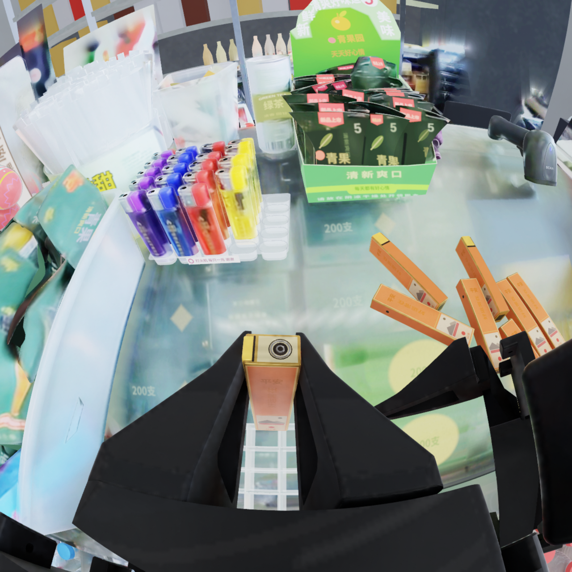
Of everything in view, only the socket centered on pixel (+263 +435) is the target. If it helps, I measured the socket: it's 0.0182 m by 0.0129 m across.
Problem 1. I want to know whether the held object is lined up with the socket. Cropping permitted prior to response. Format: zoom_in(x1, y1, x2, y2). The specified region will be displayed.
zoom_in(220, 370, 330, 480)
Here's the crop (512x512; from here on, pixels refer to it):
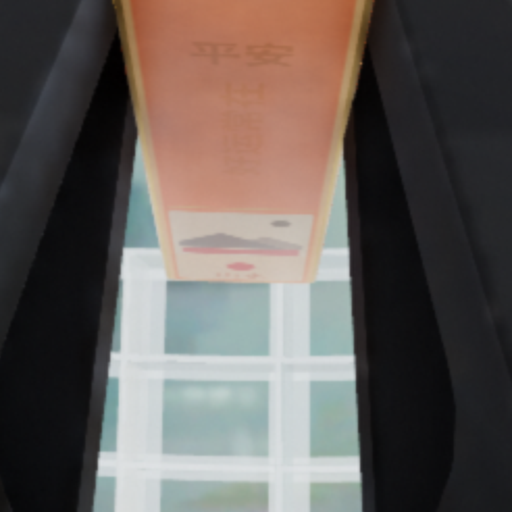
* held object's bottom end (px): (241, 238)
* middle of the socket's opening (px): (201, 306)
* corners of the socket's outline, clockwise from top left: (130, 256), (274, 256), (275, 355), (128, 355)
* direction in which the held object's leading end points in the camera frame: [-0.04, 0.67, 0.74]
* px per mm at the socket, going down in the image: 7.7
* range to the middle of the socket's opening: 17.7 cm
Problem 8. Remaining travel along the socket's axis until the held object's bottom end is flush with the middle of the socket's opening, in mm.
Unclear when looking along the axis: about 2 to 21 mm. A look from the side would help.
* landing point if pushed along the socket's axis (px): (253, 254)
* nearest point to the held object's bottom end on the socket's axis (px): (186, 293)
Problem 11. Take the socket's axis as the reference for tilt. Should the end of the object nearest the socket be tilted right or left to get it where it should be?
right
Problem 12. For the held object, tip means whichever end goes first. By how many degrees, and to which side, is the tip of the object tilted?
7.2° to the left
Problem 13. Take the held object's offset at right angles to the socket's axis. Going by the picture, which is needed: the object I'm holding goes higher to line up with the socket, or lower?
lower
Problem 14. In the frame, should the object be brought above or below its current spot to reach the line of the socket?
Below
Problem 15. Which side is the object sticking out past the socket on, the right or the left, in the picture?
right
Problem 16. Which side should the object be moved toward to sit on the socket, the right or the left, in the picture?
left
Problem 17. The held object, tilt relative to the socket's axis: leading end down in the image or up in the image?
down
